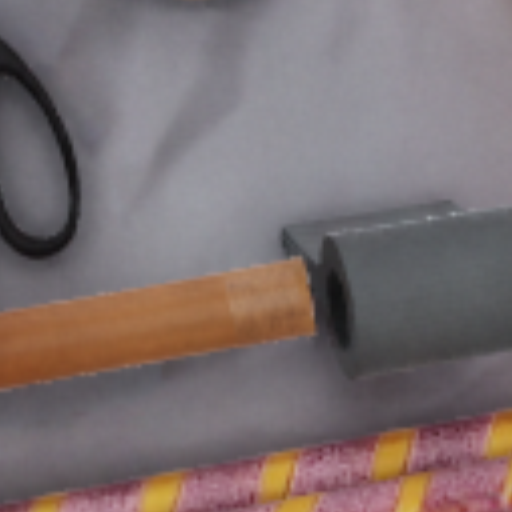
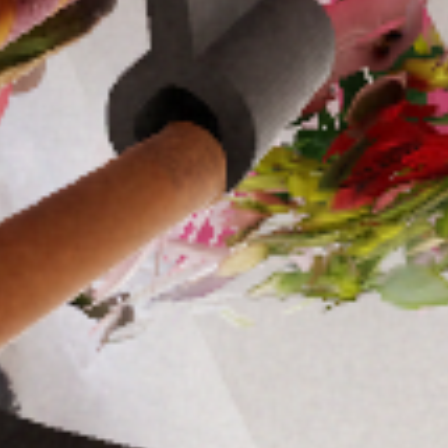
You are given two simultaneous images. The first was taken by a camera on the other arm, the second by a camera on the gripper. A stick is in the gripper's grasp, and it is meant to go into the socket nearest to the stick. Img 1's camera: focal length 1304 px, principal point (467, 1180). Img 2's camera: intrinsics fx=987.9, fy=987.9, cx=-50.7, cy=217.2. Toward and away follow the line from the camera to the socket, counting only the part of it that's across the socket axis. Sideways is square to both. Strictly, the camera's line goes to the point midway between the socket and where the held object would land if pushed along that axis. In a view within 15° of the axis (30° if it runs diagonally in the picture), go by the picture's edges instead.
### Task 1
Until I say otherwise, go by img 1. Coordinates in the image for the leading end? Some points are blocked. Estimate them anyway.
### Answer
(310, 295)
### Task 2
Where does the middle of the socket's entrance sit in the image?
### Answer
(338, 309)
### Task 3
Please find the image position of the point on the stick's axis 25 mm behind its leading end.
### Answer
(222, 311)
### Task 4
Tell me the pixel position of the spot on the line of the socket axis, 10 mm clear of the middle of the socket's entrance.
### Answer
(304, 315)
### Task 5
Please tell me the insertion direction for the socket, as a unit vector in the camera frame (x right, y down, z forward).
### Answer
[0.94, -0.29, 0.18]
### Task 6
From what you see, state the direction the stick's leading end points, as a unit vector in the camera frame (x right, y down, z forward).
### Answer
[0.98, -0.22, 0.05]
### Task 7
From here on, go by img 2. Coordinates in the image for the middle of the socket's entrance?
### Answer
(177, 131)
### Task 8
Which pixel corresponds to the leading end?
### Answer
(188, 165)
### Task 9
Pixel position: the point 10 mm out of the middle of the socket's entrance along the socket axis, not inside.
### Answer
(158, 150)
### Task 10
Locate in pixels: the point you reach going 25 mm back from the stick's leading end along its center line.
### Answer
(129, 202)
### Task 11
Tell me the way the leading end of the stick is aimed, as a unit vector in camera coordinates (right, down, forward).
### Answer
[0.62, -0.32, 0.71]
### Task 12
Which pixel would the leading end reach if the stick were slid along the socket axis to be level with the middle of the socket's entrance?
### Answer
(204, 148)
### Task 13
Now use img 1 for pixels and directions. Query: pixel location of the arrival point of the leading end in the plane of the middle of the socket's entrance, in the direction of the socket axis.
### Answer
(339, 290)
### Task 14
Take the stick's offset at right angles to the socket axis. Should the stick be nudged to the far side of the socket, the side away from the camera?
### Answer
Yes
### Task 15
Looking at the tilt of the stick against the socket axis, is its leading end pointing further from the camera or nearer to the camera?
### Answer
nearer
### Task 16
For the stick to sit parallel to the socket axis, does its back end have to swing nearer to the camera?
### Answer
yes
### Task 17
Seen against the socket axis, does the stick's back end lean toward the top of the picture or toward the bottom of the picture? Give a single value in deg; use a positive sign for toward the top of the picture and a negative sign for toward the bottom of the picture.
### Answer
0
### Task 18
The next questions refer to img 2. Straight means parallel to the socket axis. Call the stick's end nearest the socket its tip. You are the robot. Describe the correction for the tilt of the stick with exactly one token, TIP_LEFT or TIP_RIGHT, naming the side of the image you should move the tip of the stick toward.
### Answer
TIP_LEFT
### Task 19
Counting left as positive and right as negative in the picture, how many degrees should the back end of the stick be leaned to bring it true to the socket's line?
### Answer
-8°
